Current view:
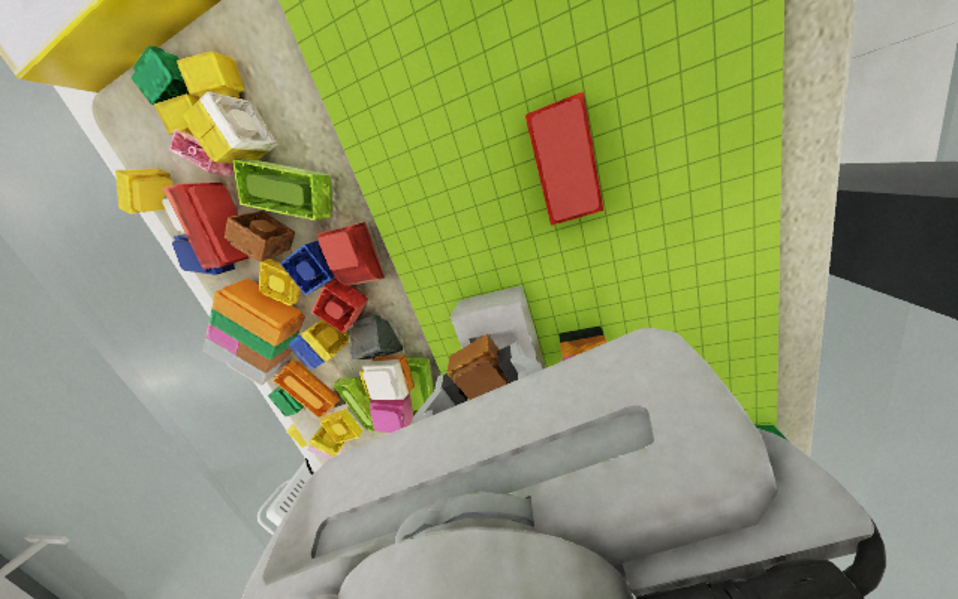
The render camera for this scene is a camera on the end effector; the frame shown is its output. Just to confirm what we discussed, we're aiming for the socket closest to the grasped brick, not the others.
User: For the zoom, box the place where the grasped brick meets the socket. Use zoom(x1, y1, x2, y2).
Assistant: zoom(410, 270, 560, 420)
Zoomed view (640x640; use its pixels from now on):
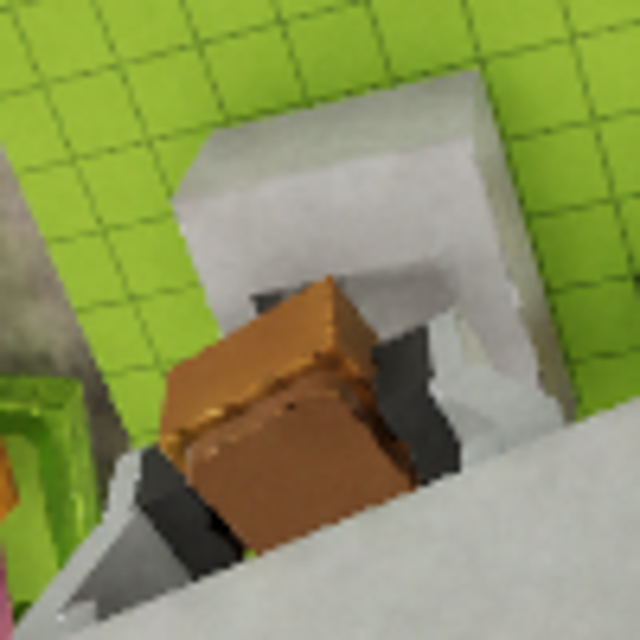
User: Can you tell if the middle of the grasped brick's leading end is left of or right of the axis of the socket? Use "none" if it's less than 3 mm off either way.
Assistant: left
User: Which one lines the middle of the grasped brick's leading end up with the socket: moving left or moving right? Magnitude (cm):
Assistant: right, 1.0 cm
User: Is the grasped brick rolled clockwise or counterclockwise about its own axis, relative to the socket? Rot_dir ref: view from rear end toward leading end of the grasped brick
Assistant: counterclockwise
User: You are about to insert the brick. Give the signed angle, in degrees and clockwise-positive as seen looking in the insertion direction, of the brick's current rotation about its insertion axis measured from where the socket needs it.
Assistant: -15.7°
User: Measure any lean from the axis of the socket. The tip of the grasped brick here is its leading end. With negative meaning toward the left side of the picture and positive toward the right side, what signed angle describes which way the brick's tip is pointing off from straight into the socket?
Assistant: -11.0°
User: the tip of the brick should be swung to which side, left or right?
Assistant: right
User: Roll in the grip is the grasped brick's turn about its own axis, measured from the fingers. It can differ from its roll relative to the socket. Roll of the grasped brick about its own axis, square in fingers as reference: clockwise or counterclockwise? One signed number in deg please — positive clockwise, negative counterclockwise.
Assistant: -5.7
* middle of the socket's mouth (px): [372, 360]
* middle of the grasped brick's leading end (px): [302, 391]
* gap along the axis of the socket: 1.4 cm
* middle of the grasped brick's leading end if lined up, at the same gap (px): [361, 407]
